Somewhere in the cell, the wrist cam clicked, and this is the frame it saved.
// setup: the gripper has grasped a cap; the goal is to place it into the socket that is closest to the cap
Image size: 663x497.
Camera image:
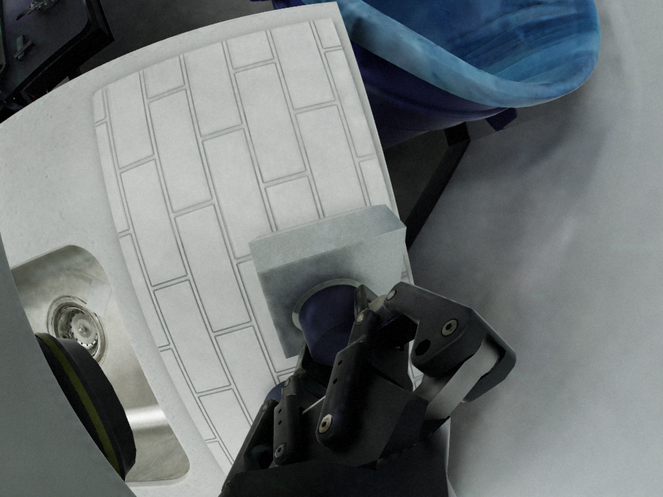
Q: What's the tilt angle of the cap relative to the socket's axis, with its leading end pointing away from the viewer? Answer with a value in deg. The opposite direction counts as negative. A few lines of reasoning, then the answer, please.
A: If it were straight, the cap would be seen about 54° from end-on
It's seen about 51° from end-on
Its back end leans 54 - 51 = 3° toward the viewer, so its leading end points away from the viewer
Answer: 3

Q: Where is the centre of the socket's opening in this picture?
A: (329, 307)

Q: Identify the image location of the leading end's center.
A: (331, 309)

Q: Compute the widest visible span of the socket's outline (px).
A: 78

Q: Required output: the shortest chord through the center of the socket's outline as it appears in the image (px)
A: 46

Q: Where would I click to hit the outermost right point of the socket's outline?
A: (364, 290)

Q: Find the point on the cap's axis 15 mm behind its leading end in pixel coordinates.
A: (340, 327)

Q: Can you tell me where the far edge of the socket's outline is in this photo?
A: (339, 326)

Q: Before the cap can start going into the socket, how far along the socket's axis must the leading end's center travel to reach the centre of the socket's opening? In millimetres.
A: 1.3 mm

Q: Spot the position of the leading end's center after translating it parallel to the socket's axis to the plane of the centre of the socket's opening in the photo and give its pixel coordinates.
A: (331, 308)
